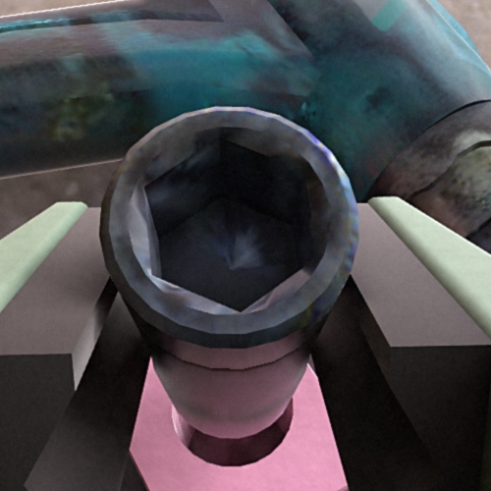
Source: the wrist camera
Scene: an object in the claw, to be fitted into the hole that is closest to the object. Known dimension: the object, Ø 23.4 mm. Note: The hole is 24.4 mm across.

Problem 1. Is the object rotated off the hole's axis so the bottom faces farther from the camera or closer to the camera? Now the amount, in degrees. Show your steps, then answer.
If it were straight, the object would be seen about 23° from end-on
It's seen about 10° from end-on
Its top leans 23 - 10 = 13° closer to the camera, so its bottom points farther from the camera
So: 13° farther
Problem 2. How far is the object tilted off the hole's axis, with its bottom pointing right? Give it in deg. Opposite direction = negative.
-1
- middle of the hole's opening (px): [232, 407]
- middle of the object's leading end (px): [230, 373]
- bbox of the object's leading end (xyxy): [166, 311, 295, 439]
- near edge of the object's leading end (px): [238, 439]
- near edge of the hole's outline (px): [239, 466]
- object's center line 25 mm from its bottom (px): [230, 344]
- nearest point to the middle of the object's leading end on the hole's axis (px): [228, 374]
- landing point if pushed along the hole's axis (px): [234, 406]
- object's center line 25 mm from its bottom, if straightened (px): [223, 308]
